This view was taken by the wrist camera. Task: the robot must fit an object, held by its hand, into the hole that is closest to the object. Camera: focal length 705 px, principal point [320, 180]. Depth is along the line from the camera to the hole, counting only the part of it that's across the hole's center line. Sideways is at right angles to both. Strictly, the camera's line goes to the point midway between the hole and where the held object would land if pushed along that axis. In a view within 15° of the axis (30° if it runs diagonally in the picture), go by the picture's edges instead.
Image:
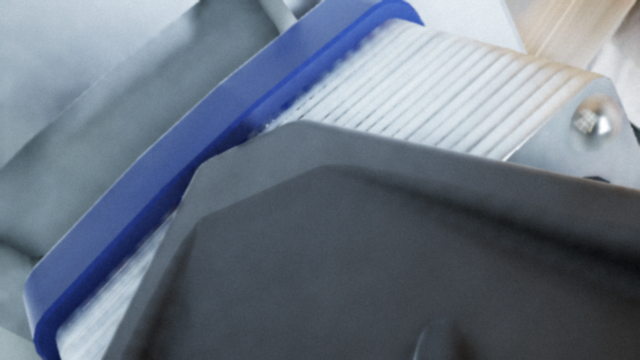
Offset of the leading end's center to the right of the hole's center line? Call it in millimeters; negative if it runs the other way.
+9.0

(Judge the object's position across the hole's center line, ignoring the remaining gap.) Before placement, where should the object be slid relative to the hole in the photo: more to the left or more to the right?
It should be slid more to the left.

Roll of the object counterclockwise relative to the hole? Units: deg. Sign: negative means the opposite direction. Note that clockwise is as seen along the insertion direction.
-2

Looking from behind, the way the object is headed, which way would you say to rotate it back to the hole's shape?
Counterclockwise.

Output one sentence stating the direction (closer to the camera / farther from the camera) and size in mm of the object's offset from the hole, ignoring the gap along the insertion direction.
The object is 4.1 mm farther from the camera.

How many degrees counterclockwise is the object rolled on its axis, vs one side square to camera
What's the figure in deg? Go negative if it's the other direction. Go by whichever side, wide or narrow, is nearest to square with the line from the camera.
-3

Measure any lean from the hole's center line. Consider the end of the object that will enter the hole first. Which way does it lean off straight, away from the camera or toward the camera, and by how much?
Away from the camera, 10°

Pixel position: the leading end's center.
[246, 192]

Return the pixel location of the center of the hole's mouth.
[149, 178]

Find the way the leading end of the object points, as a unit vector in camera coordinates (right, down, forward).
[-0.46, -0.34, 0.82]

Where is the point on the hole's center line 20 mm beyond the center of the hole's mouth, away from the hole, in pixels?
[202, 278]

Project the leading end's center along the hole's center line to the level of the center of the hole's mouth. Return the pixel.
[225, 164]

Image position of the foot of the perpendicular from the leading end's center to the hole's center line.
[165, 210]

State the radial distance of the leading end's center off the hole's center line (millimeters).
9.9
